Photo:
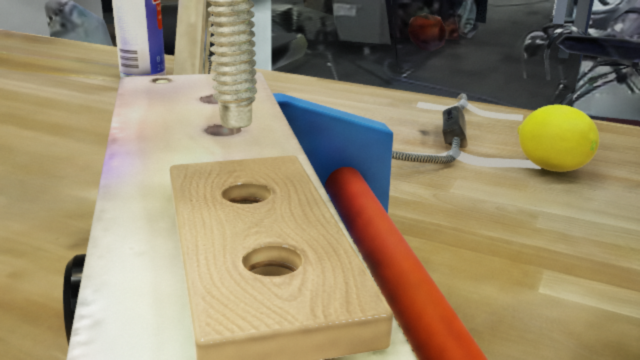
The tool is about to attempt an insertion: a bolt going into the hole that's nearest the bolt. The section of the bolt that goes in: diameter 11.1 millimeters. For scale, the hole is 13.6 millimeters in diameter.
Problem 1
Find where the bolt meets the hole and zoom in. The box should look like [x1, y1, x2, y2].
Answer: [50, 0, 390, 340]
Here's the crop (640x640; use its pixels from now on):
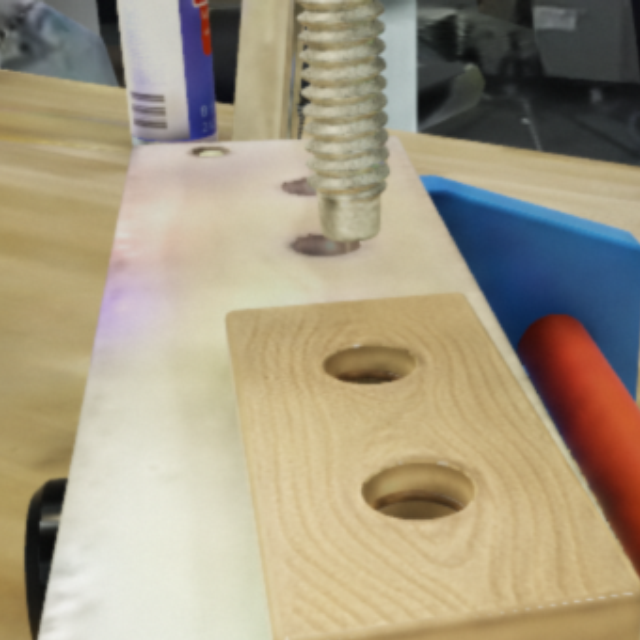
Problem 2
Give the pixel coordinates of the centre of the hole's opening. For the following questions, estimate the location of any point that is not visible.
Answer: (370, 363)
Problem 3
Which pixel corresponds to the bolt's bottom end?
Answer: (351, 233)
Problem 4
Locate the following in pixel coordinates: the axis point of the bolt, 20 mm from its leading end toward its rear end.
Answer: (344, 92)
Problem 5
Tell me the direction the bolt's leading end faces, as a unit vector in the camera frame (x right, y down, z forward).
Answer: [-0.01, 0.90, 0.43]
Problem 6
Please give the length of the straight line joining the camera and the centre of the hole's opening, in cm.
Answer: 18.3 cm
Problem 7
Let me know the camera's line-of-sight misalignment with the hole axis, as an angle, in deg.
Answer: 65
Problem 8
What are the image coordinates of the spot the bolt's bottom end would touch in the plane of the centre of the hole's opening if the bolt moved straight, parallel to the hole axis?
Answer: (355, 365)
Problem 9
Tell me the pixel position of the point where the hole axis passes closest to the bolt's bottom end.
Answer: (366, 231)
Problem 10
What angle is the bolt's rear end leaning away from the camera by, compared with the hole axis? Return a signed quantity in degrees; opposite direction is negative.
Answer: -1
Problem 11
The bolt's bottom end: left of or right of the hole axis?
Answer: left
